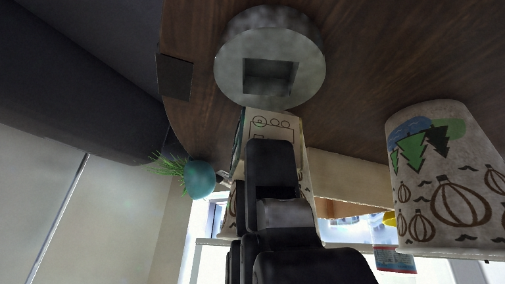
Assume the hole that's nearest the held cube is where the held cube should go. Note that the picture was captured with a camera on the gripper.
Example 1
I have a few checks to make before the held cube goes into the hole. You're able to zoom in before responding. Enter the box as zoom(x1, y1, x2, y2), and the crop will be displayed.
zoom(200, 10, 340, 150)
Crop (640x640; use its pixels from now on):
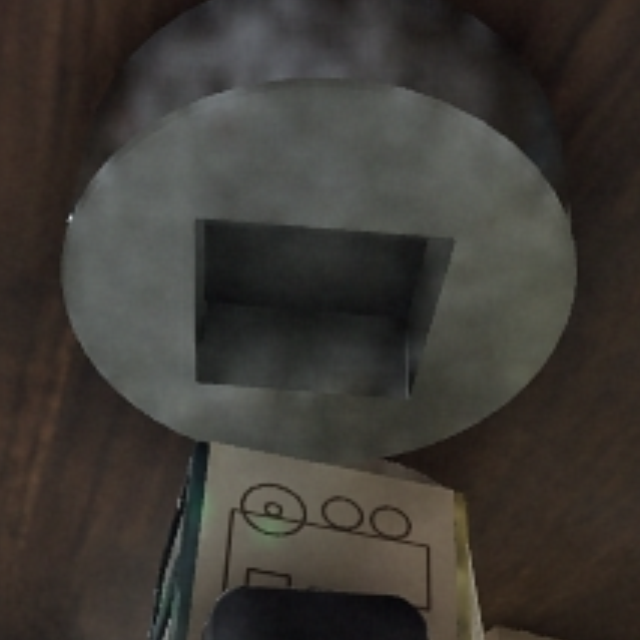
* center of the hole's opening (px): (312, 318)
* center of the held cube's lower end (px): (299, 530)
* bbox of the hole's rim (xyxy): [194, 217, 456, 399]
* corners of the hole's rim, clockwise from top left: (194, 217), (456, 238), (408, 399), (195, 382)
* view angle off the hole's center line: 46°
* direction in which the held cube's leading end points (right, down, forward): [0.08, -0.88, 0.47]
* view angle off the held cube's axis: 57°
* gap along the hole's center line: 38.4 mm
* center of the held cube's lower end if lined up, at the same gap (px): (302, 544)
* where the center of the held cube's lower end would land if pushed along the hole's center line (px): (310, 300)

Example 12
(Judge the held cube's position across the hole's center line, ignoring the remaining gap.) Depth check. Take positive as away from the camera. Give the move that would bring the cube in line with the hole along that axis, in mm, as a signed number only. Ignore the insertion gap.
+3.4

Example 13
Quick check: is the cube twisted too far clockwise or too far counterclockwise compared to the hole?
clockwise

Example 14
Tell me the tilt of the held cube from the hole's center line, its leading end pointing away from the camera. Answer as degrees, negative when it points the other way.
1

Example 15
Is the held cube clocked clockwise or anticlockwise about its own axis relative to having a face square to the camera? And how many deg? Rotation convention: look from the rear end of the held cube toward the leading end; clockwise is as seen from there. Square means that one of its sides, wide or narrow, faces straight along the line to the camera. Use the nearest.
14° clockwise
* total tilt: 1°
